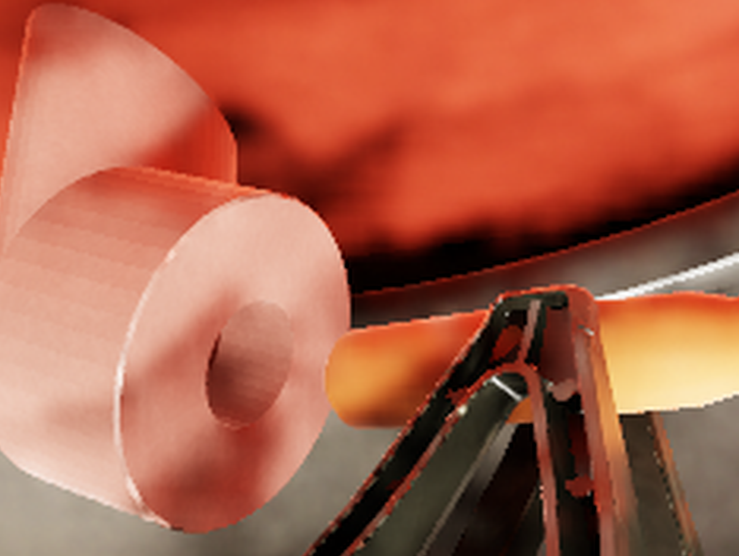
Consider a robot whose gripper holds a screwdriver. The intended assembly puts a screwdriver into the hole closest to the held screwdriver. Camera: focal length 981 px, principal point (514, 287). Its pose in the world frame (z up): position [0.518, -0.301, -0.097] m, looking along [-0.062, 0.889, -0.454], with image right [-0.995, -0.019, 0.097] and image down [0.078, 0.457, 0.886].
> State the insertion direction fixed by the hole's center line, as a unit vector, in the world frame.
[0.85, 0.28, -0.44]
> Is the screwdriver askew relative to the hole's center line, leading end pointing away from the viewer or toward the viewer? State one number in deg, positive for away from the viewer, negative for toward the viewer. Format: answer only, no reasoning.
11
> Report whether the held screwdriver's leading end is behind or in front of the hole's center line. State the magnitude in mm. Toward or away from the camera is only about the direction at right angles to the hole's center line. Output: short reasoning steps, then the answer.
Leading end at (340, 381), hole at (251, 364)
Gap along the axis ≈ 12.9 mm
Pushed straight in, it lands at (276, 363)
Its miss has a component of 23.6 px away from the viewer
Scale that way ≈ 3.65 px/mm
Offset = 23.6 / 3.65 = 6.5 mm
Answer: 6.5 mm behind
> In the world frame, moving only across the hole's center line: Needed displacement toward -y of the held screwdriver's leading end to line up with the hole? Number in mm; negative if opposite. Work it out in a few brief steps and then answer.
Move toward the bottom of the picture ≈ 1.2 mm, along [0.35, 0.31, 0.88]
Move away from the viewer ≈ -6.5 mm, along [-0.38, 0.91, -0.17]
y: 1.2 × 0.31 + -6.5 × 0.91 = -5.5 mm
Answer: 5.5
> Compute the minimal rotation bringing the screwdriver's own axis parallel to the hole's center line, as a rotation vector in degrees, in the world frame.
[-10, 12, -12]
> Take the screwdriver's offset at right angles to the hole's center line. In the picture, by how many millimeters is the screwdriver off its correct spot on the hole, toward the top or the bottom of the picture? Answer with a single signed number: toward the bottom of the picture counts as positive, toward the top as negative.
-1.2 mm
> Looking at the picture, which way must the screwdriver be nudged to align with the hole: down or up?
Down
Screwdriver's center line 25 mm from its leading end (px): (469, 368)
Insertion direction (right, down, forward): [-0.90, -0.20, 0.39]
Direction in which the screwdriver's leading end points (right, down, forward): [-0.86, 0.13, 0.49]
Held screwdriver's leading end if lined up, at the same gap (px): (317, 383)
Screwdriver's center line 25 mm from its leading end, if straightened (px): (476, 420)
